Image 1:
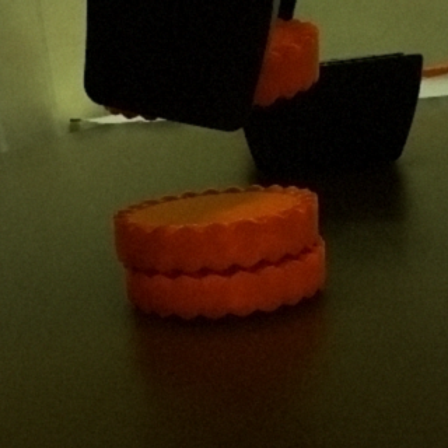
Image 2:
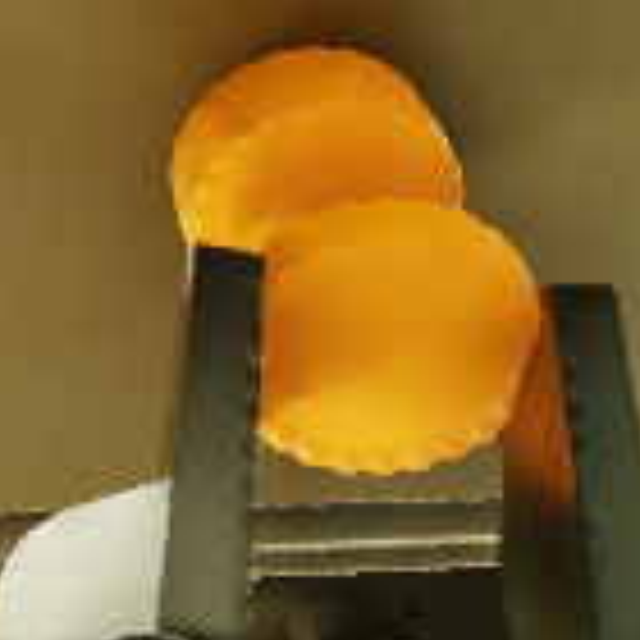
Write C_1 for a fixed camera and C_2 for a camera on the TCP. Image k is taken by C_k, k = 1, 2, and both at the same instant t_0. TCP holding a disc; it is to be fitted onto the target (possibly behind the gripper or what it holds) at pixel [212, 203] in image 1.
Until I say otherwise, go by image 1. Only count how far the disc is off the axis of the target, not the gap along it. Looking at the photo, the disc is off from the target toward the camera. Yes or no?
No
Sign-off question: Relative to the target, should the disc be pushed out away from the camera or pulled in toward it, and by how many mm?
In toward the camera, 2 mm
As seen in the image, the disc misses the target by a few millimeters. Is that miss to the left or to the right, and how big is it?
To the right, 1 mm
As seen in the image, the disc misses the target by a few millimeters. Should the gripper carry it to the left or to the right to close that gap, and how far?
To the left, 1 mm
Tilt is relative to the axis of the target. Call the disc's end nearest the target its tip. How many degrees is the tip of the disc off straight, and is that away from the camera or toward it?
10.2°, away from the camera
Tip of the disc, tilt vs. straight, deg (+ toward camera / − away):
-10.2°
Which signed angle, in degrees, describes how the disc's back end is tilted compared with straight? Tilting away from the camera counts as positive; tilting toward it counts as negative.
-10.2°
